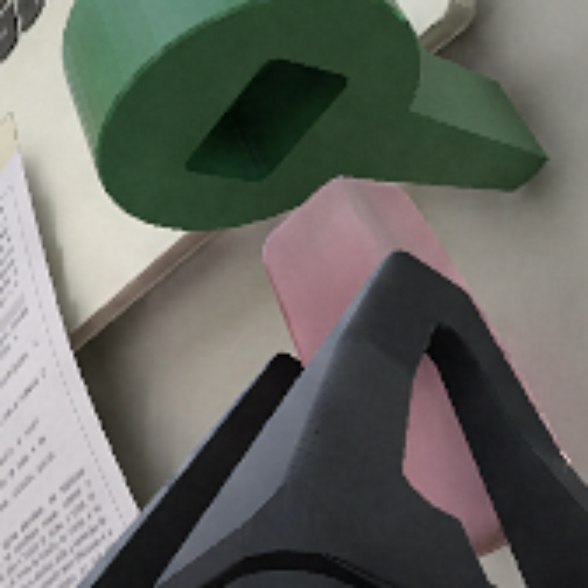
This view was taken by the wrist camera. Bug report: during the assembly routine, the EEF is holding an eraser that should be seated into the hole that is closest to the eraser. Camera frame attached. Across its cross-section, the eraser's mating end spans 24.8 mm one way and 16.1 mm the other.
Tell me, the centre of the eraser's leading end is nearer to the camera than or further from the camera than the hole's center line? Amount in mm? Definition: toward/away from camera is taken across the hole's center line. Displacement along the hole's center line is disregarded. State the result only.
5.6 mm further
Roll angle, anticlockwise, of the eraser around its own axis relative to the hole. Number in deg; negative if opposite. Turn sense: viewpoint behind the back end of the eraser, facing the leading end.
-3
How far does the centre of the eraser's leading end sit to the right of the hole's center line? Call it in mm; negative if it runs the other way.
2.4
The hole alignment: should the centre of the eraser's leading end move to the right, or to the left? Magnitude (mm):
2.4 mm left
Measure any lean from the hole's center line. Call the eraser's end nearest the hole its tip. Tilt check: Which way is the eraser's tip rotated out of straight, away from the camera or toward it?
The tip is rotated 5° toward the camera.
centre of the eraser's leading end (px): x=324, y=210
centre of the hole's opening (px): x=266, y=124
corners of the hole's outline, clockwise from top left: x=270, y=55, x=354, y=77, x=262, y=183, x=178, y=170
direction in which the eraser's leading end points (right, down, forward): [-0.46, -0.78, 0.42]
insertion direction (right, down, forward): [-0.45, -0.74, 0.50]
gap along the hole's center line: 16.5 mm
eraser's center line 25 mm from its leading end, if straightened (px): x=389, y=337
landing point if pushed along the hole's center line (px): x=287, y=135
